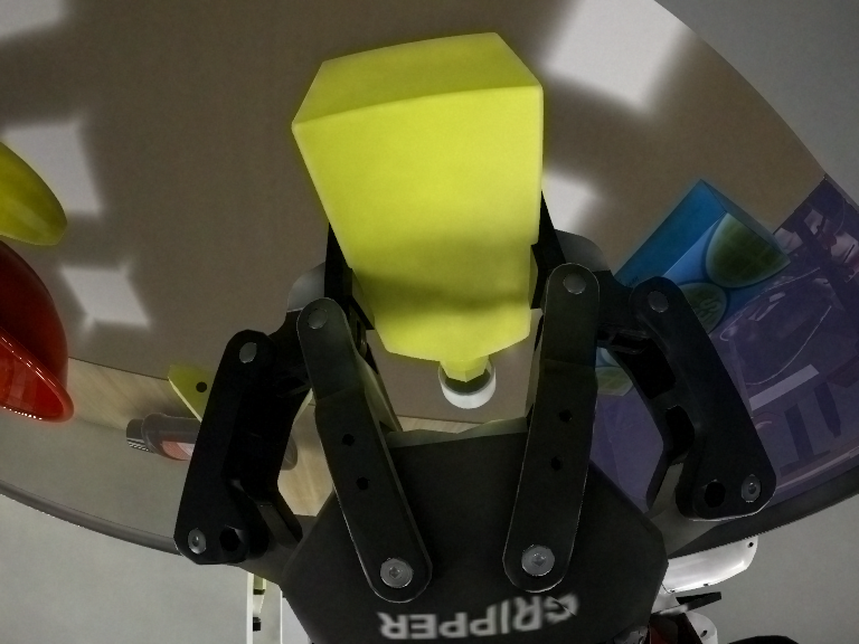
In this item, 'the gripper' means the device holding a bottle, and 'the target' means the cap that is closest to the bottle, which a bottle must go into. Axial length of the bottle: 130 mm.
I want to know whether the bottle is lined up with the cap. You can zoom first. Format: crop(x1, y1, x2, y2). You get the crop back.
crop(380, 240, 590, 450)
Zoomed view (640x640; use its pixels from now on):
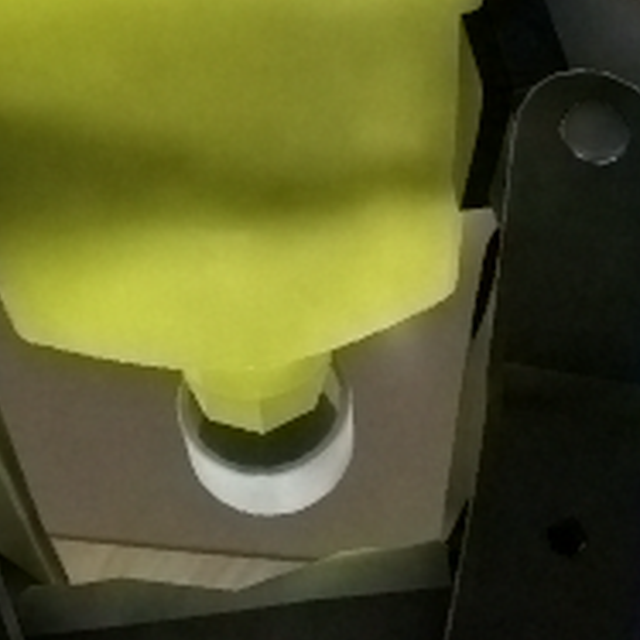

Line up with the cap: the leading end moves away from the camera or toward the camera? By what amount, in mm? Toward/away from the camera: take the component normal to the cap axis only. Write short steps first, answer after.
Leading end at (257, 367), cap at (264, 398)
Gap along the axis ≈ 6.7 mm
Pushed straight in, it lands at (261, 389)
Its miss has a component of 9.5 px away from the camera
Scale that way ≈ 5.75 px/mm
Offset = 9.5 / 5.75 = 1.7 mm
Answer: toward, 1.7 mm
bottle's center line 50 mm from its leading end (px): (222, 152)
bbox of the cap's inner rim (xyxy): [189, 333, 339, 468]
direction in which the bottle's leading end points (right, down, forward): [0.15, 0.57, 0.81]
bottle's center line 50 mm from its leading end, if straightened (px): (215, 152)
